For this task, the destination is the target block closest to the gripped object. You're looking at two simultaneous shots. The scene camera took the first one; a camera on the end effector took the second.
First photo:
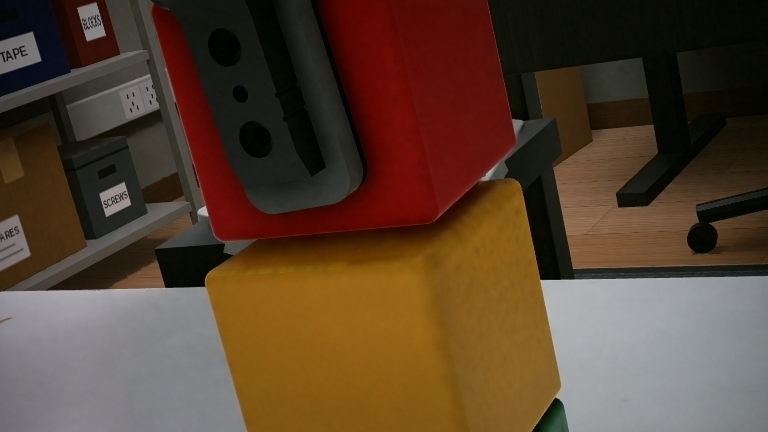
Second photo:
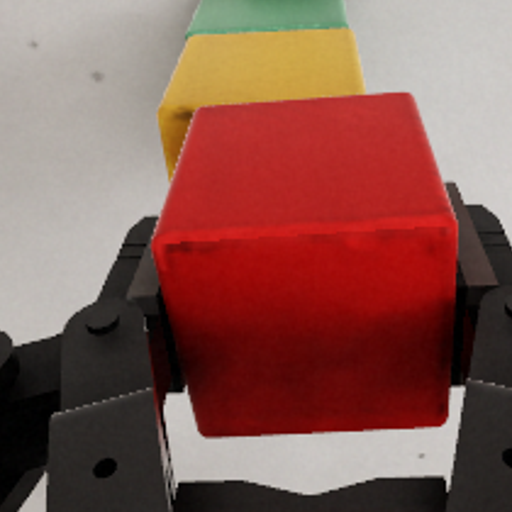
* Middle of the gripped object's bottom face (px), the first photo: (372, 195)
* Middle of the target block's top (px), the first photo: (365, 222)
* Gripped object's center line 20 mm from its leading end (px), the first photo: (348, 98)
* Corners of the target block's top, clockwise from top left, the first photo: (198, 274), (321, 192), (520, 174), (423, 261)
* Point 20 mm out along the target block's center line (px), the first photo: (341, 121)
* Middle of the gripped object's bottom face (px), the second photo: (311, 188)
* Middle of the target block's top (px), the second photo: (269, 195)
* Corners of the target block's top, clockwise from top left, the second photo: (154, 111), (368, 102), (368, 267), (185, 274)
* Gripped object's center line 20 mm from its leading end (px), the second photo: (312, 243)
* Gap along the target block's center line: 2 mm
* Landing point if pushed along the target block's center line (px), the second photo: (311, 182)
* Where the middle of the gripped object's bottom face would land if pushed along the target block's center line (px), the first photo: (374, 206)

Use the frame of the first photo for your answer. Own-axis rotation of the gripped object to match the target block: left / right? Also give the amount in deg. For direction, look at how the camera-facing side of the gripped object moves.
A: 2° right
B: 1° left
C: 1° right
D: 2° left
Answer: D

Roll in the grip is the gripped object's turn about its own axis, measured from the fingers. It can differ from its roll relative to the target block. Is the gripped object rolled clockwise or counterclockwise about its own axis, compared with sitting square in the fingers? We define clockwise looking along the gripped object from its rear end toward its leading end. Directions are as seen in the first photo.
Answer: Counterclockwise

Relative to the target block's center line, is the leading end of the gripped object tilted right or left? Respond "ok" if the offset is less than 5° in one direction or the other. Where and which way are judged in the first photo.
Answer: ok

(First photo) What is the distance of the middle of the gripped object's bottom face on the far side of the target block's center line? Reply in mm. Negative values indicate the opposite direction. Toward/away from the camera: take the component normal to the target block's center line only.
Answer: 10

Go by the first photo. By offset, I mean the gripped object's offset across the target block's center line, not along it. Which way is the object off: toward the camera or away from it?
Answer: Away from the camera, 10 mm.
